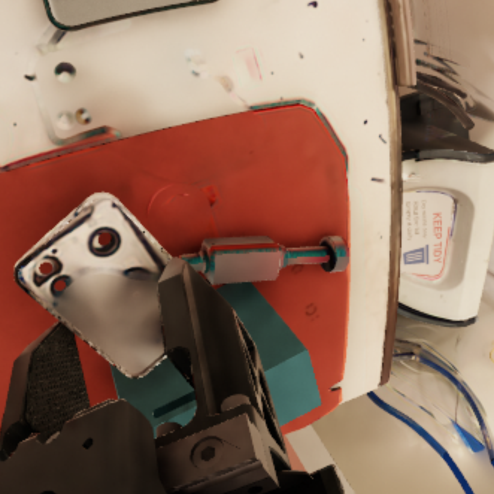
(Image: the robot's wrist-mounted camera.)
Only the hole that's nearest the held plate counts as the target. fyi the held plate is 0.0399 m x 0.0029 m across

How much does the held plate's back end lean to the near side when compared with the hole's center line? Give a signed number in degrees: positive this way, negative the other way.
3
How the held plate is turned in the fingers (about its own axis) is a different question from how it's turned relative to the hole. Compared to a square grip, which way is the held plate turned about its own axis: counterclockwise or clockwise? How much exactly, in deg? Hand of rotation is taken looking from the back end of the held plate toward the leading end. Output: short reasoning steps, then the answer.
Across its leading end, its midline runs from (139, 378) to (215, 314)
Square in the fingers, that would run from (136, 369) to (219, 322)
So it's rolled about 15° counterclockwise
Answer: Counterclockwise, 15 degrees
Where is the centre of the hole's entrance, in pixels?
(201, 391)
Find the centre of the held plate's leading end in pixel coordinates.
(176, 346)
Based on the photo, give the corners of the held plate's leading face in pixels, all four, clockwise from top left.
(137, 375), (213, 312), (216, 316), (140, 380)
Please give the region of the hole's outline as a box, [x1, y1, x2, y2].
[152, 363, 251, 419]
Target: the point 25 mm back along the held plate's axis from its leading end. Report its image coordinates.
(133, 305)
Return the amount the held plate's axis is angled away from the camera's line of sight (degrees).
51 degrees
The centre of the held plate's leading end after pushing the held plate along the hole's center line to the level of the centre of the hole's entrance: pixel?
(200, 391)
